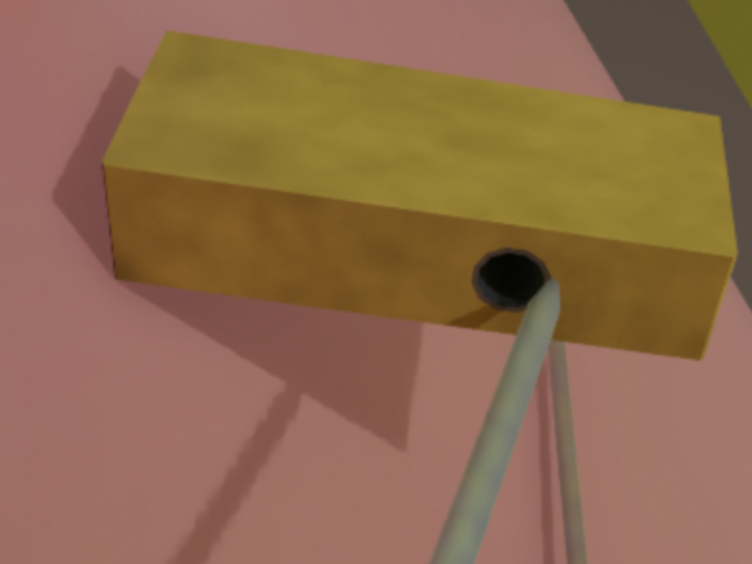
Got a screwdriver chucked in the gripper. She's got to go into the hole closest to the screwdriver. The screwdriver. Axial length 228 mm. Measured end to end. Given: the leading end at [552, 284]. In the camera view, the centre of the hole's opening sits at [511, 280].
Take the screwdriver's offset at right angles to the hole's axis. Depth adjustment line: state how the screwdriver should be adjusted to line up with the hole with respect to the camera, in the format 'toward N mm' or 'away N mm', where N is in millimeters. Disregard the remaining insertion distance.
away 1.6 mm
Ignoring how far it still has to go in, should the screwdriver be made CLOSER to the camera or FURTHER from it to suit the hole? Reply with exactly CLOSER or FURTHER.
FURTHER
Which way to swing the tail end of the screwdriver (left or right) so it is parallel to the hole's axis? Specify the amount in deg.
Right, 8°
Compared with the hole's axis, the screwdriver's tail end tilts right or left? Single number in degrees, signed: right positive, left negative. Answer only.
-8
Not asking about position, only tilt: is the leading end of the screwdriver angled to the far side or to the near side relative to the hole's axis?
Far side
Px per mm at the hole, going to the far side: 6.0
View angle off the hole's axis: 37°
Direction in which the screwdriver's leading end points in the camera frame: [0.17, -0.57, 0.81]
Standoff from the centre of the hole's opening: 2.4 mm
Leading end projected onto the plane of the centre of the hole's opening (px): [553, 273]
